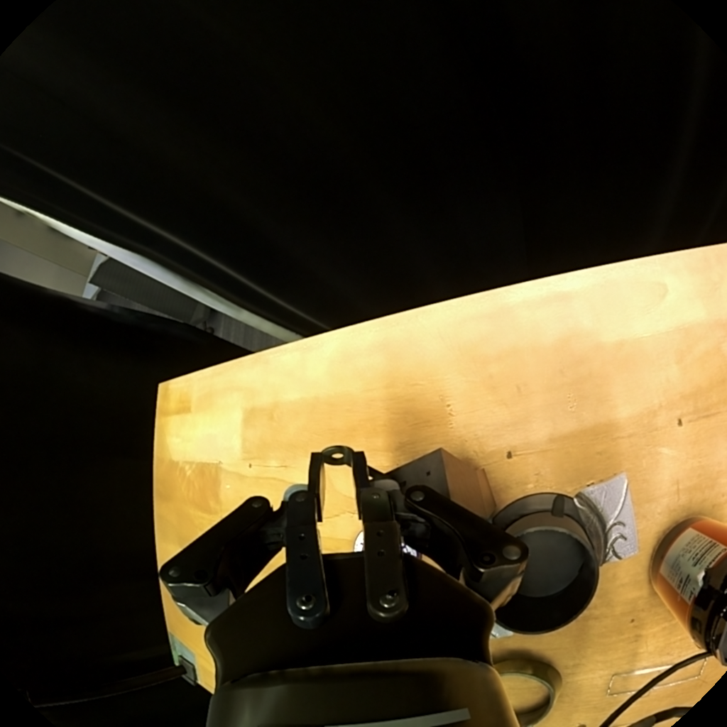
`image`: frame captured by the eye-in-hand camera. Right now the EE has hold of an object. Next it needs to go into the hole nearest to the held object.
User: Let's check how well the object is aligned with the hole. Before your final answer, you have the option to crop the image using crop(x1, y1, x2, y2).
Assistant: crop(330, 430, 430, 530)
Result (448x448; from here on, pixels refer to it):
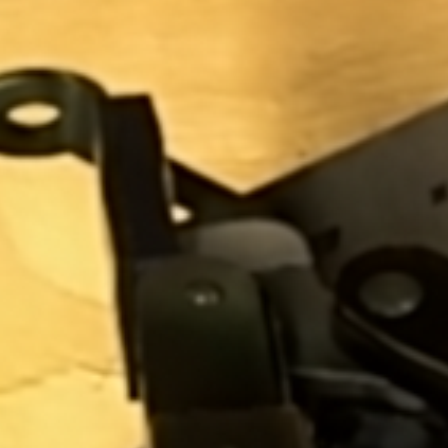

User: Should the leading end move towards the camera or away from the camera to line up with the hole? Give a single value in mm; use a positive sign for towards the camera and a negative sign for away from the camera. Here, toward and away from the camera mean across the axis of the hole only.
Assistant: +6.4

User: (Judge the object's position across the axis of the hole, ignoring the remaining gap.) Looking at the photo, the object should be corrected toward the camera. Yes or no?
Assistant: Yes

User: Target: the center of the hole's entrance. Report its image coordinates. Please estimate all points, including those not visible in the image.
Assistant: (311, 248)

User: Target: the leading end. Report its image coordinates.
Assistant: (257, 224)

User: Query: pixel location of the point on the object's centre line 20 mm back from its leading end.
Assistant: (164, 180)

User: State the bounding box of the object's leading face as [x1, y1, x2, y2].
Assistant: [235, 211, 278, 236]

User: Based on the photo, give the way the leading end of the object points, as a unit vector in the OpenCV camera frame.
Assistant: [0.66, 0.52, 0.54]

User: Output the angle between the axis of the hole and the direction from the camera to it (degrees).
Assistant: 42

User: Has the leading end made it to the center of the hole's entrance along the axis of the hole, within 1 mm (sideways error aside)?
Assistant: No

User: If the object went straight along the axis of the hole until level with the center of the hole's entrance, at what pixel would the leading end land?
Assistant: (281, 235)

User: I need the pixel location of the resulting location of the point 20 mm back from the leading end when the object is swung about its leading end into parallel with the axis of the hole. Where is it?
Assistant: (163, 180)
